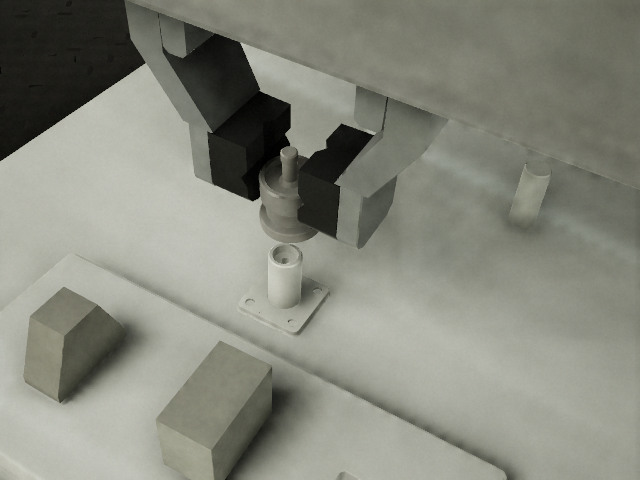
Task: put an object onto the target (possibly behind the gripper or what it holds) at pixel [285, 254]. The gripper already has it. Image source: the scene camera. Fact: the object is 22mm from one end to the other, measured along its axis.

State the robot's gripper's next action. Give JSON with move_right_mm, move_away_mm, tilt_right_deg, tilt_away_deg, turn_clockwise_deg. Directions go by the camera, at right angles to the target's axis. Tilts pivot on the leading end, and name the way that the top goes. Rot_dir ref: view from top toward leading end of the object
{"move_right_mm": -1.3, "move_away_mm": -2.0, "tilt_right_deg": 3, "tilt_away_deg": 7, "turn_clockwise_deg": 0}
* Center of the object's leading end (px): (291, 219)
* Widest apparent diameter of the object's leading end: 64 px
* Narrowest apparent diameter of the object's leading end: 48 px
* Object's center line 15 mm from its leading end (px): (290, 174)
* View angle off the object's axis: 41°
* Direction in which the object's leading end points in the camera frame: [0.00, 0.63, 0.78]
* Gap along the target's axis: 9.6 mm
